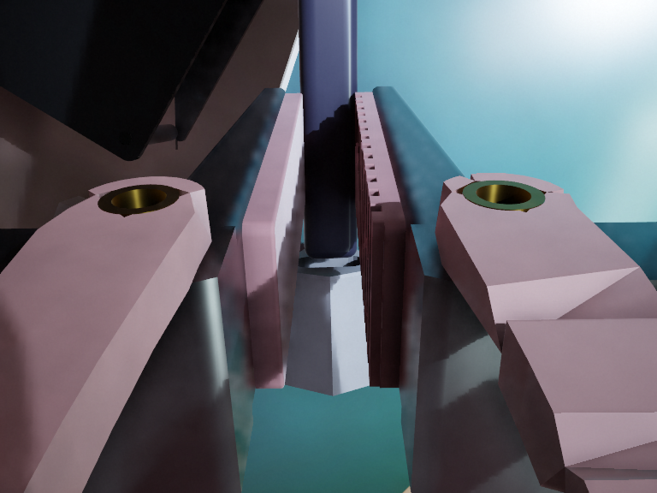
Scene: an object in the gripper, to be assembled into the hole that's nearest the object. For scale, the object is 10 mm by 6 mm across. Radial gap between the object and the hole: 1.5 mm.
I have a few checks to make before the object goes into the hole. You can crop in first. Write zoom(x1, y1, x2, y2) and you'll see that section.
zoom(200, 50, 440, 290)
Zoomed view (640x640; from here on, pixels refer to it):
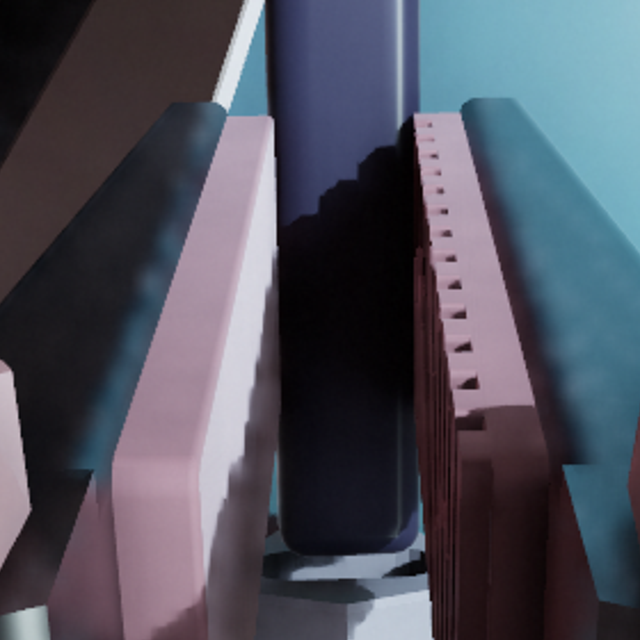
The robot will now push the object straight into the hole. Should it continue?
No. Tilt the object's rear end 5 degrees away from the viewer, pivoting on its leading end. Twist it 5 degrees clockwise, as seen from its rear end. Move the object 2.3 mm away from the viewer. Then slide it straight in.
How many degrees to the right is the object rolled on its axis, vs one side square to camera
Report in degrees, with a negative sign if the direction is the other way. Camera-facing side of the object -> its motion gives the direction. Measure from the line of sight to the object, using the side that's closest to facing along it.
6
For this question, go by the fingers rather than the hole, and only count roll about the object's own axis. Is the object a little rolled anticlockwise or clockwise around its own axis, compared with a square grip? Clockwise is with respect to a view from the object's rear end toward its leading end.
Anticlockwise
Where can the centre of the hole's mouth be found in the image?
[345, 563]
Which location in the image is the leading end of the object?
[348, 550]
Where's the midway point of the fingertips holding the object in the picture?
[345, 264]
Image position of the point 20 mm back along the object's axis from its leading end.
[345, 272]
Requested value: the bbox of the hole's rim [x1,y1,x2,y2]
[256, 548, 433, 580]
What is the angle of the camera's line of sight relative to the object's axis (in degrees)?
72
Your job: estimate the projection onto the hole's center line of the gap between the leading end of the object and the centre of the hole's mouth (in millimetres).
1.6
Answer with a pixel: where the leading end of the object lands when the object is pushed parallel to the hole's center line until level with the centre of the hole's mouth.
[349, 571]
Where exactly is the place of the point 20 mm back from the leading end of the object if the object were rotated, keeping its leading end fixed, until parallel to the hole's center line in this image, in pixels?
[342, 269]
